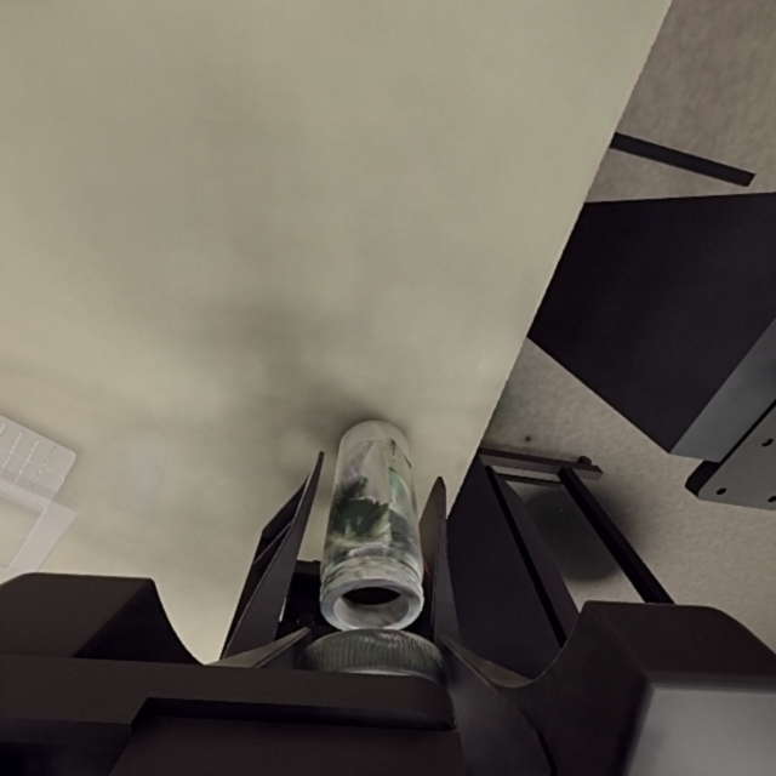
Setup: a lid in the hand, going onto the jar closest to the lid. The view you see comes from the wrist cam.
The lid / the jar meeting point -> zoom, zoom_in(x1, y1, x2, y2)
zoom_in(220, 450, 490, 720)
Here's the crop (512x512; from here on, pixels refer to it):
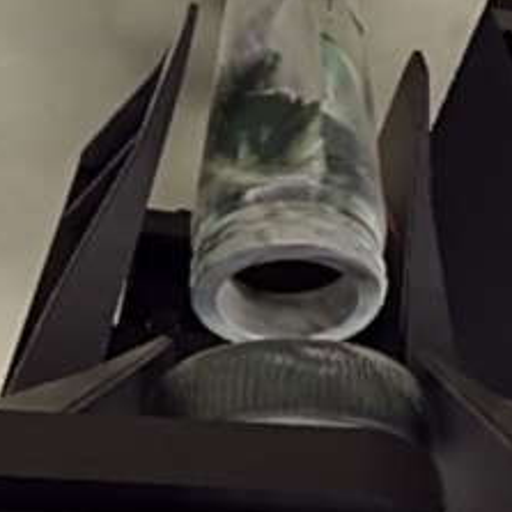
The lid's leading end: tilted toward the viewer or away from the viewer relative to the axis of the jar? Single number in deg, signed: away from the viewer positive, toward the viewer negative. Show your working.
Leading end at [288, 405]
10 mm back along its center line: [286, 474]
If it were straight, that would be at [287, 474]
The difference has a component of 0.4 px away from the viewer
At about 2.4 px/mm, that's 0.4 / 2.4 = 0.2 mm
Its tail end leans asin(0.2 / 10) = 1° that way, so its leading end points toward the viewer
=> -1
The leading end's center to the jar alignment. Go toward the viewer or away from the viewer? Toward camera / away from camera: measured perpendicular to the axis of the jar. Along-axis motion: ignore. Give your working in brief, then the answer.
Leading end at [288, 405], jar at [288, 301]
Gap along the axis ≈ 23.2 mm
Pushed straight on, it lands at [289, 279]
Its miss has a component of 22.4 px toward the viewer
Scale that way ≈ 2.48 px/mm
Offset = 22.4 / 2.48 = 9.0 mm
=> away
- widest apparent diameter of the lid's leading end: 275 px
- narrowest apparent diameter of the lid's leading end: 127 px
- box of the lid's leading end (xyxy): [149, 334, 424, 462]
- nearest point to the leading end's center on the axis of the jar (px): [286, 427]
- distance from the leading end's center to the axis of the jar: 9.0 mm
